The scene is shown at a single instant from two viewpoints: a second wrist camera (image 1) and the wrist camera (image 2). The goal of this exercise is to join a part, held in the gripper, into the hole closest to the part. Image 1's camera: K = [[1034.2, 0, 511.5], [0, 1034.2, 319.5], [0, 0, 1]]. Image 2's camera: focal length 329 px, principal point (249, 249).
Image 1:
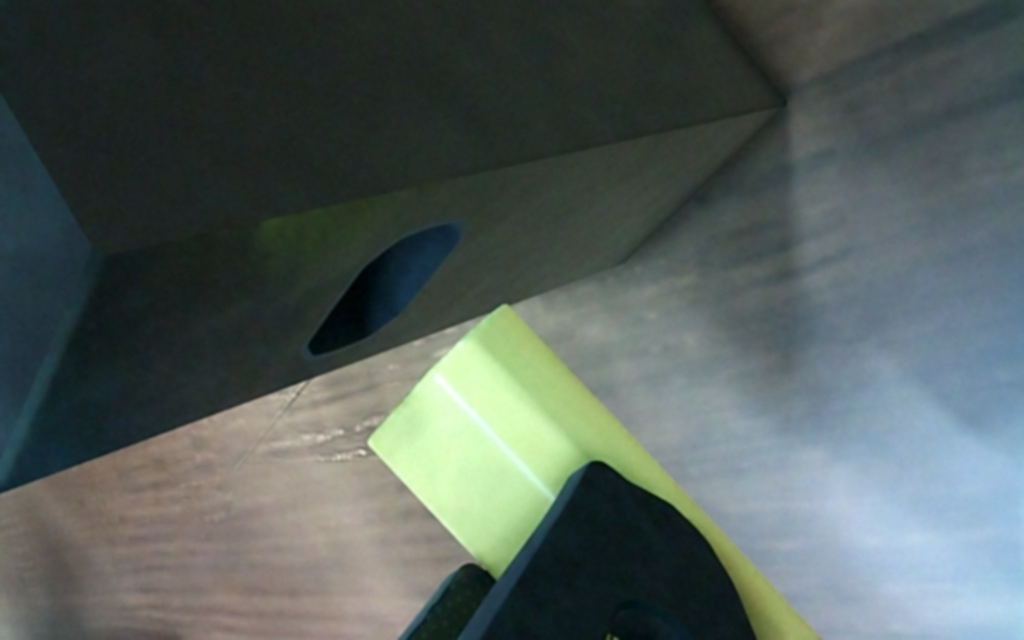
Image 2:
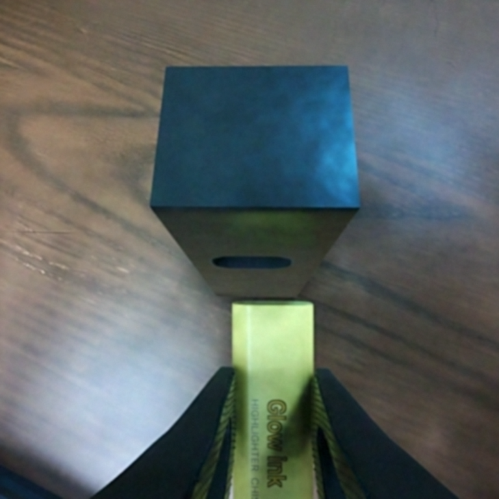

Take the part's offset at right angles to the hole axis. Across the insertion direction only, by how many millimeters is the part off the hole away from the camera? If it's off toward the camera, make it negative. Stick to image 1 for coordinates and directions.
-9.3 mm
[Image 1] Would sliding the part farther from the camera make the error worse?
No
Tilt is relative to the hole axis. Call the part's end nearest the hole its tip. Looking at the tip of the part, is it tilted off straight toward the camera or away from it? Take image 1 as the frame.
Toward
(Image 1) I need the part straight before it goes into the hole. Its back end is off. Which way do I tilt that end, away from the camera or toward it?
Toward the camera.
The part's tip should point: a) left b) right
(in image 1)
b
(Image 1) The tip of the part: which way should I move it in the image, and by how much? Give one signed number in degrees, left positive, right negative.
-10°
